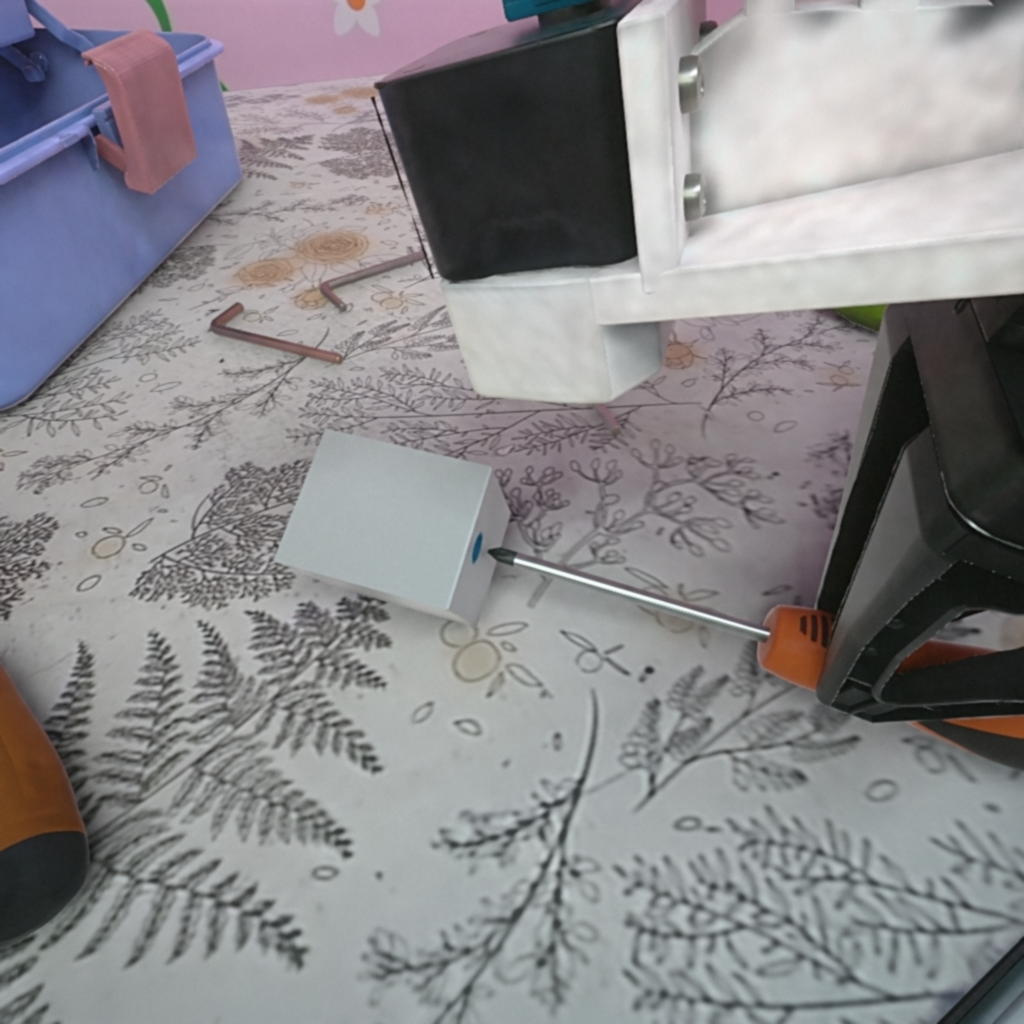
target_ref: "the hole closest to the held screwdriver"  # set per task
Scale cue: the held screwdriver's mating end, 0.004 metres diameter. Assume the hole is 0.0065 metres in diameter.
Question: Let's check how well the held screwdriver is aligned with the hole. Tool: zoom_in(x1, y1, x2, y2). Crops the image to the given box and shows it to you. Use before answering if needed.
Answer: zoom_in(470, 490, 590, 610)
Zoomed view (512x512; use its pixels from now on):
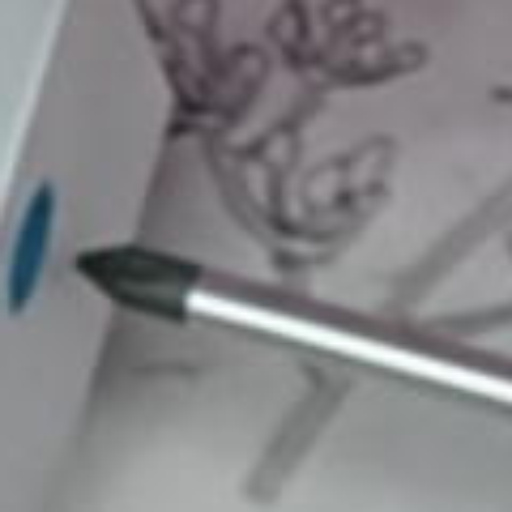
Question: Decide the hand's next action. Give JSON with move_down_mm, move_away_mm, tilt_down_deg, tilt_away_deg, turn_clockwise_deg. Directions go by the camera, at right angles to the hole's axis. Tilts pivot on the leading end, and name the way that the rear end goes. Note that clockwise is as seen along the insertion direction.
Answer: {"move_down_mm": 0.0, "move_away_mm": -11.4, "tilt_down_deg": -2, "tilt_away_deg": -1, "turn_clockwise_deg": 0}
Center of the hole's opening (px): [31, 247]
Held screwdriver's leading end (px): [76, 259]
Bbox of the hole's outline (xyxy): [11, 191, 49, 302]
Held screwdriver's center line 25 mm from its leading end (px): [469, 379]
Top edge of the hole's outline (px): [45, 191]
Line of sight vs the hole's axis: 77°
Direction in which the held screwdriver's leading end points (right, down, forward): [-0.95, -0.28, 0.17]
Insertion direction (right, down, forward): [-0.95, -0.23, 0.19]
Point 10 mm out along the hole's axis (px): [198, 290]
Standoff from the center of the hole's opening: 0.3 mm
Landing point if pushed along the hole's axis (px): [72, 258]
